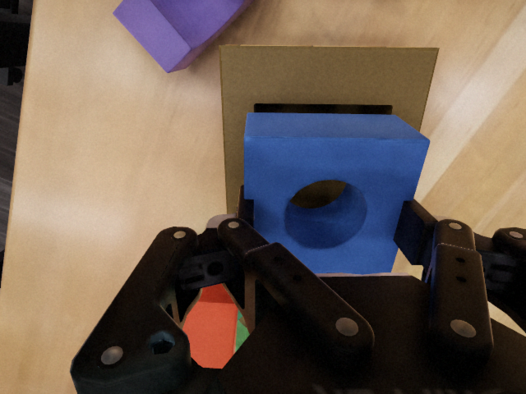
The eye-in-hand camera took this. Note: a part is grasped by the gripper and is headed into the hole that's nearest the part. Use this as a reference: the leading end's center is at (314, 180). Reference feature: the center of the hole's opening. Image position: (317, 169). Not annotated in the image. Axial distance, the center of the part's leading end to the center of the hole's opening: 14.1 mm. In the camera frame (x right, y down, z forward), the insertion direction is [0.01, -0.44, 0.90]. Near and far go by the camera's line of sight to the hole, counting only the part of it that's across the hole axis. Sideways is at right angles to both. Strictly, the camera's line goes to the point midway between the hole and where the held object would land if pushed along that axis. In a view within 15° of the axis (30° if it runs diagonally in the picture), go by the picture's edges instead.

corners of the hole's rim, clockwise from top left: (253, 103), (393, 104), (370, 224), (253, 222)
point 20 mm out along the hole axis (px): (322, 182)
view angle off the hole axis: 23.1 degrees
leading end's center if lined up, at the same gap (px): (320, 178)
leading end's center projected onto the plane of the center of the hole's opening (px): (311, 170)
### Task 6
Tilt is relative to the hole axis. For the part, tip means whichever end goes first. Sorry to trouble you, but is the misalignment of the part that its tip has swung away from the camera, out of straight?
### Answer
No
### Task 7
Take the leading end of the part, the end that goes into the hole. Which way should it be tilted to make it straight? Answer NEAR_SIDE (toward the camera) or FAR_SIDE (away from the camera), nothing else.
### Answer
FAR_SIDE
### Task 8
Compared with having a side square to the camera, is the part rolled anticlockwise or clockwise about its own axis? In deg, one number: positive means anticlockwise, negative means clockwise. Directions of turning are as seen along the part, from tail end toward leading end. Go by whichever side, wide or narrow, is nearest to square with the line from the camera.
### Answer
-22.8
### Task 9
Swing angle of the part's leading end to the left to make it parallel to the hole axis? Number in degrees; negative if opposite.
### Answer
-0.3
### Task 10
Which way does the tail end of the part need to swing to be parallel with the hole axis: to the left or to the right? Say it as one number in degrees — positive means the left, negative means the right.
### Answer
0.3
